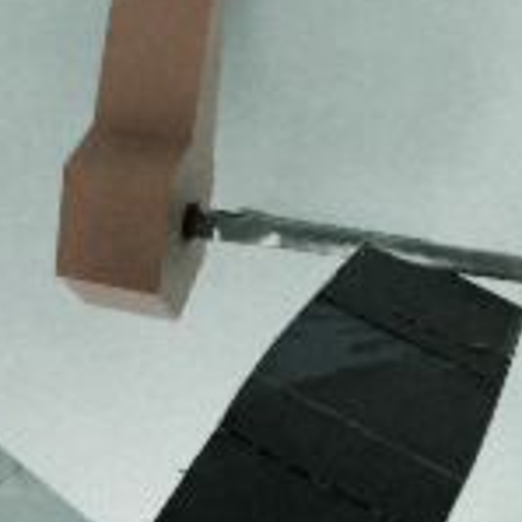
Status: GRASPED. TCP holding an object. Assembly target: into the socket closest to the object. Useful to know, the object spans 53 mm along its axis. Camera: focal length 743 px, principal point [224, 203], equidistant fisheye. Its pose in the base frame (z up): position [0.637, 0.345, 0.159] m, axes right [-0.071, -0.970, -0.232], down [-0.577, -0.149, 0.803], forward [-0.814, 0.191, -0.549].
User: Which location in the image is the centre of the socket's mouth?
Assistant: [190, 223]
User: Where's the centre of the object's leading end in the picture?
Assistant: [192, 221]
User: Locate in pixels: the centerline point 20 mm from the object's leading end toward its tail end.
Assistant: [323, 241]
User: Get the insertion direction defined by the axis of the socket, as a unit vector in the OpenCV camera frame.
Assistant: [-0.97, -0.15, 0.19]
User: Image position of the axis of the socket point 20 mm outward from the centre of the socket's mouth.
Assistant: [317, 243]
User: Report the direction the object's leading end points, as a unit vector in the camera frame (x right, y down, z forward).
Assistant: [-0.97, -0.14, 0.18]
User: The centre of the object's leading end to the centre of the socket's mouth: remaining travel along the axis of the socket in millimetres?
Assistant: 1.1 mm
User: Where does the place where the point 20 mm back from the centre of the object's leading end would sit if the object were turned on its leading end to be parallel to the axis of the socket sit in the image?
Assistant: [323, 242]
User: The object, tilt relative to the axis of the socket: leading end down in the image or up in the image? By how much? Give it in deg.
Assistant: 0 degrees
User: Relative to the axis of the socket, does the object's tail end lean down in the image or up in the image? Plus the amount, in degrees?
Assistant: 0 degrees
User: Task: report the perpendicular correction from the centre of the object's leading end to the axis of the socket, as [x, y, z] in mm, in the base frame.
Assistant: [-2.9, 0.0, -1.4]
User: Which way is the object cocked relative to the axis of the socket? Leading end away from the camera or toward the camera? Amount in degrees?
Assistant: 1 degree toward
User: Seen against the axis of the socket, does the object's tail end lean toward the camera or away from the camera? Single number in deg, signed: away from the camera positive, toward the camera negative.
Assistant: +1
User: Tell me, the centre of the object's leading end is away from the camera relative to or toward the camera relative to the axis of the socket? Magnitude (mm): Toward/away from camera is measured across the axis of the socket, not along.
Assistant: Hard to tell from this view: probably between 6.0 mm toward and 5.0 mm away. I'd look again from closer, or from another side.
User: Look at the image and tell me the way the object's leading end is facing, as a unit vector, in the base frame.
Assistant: [0.01, 1.00, 0.01]
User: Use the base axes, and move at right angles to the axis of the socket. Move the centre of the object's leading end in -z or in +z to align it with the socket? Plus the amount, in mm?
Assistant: 1.4 mm -z
